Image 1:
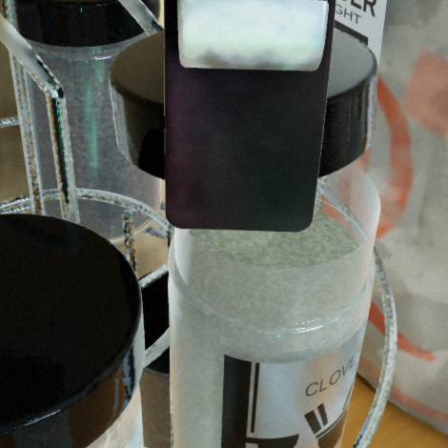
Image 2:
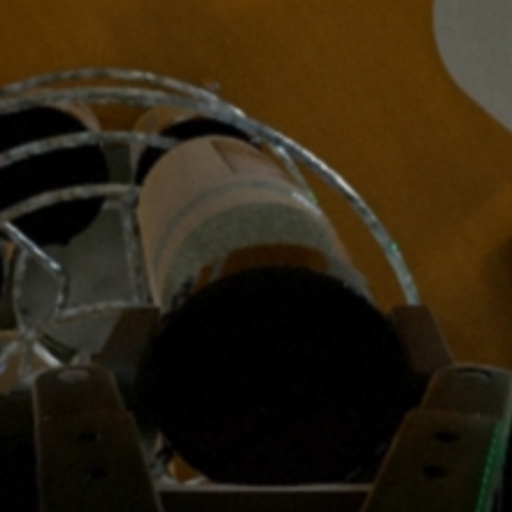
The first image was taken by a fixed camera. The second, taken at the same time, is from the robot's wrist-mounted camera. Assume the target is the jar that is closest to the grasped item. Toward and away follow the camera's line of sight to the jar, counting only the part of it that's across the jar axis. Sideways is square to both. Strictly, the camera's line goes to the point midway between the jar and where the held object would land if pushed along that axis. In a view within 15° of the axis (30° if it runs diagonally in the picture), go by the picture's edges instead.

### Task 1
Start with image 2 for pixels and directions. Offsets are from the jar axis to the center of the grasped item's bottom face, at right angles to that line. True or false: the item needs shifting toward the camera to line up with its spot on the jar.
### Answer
True
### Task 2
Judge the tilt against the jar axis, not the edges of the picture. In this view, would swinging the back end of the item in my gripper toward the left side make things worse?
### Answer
Yes
